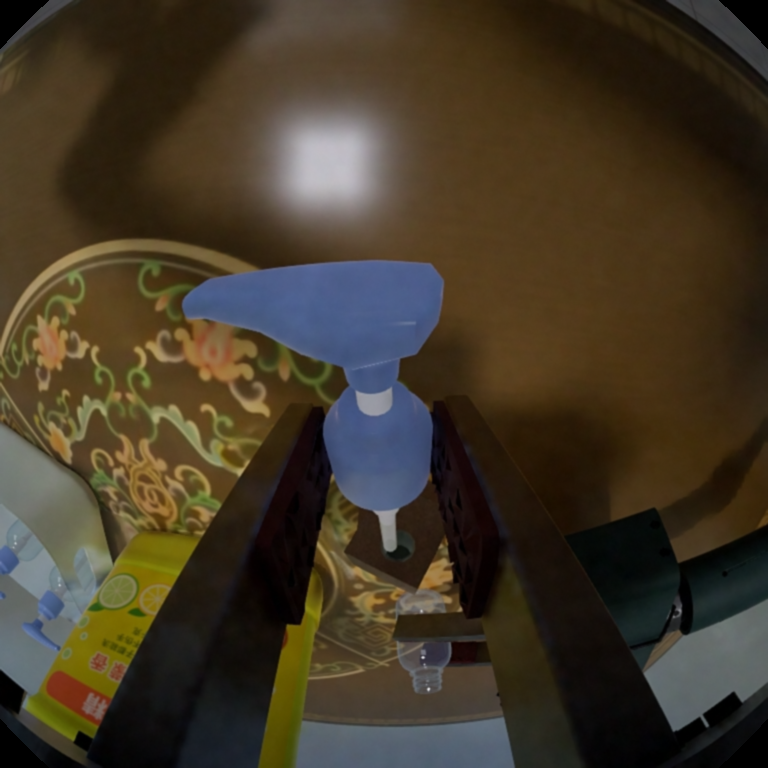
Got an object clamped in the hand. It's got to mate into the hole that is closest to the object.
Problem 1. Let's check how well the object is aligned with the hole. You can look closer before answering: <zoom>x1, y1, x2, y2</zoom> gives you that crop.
<zoom>340, 500, 440, 600</zoom>
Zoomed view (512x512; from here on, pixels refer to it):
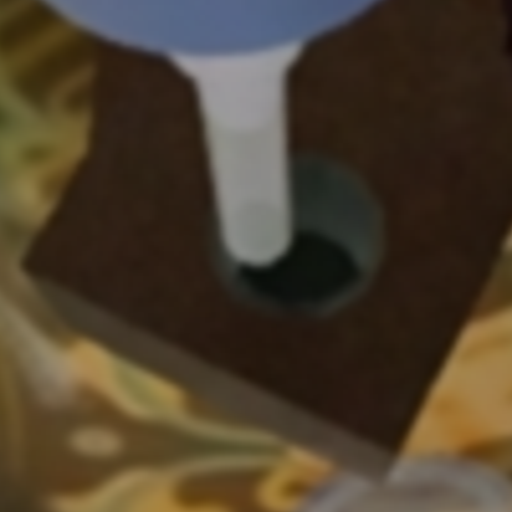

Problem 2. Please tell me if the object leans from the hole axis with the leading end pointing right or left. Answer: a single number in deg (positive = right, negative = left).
0

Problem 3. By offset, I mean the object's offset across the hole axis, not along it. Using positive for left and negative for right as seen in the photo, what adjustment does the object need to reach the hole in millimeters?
-2.7 mm

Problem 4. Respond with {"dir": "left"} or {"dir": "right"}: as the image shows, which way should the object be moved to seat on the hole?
{"dir": "right"}

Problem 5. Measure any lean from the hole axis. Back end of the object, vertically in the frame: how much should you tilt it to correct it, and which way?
5°, down

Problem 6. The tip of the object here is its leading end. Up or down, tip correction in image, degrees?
Up 5°
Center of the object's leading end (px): [257, 232]
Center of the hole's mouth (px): [296, 234]
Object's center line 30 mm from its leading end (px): [240, 76]
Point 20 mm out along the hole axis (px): [293, 165]
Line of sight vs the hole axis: 12°
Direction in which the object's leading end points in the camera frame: [0.05, 0.68, 0.73]

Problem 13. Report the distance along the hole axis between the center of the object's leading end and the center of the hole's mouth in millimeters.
Hard to tell when looking along the axis: about 0 to 8 mm. A look from the side would settle it.
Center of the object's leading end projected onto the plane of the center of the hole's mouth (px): [257, 234]
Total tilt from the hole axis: 5°
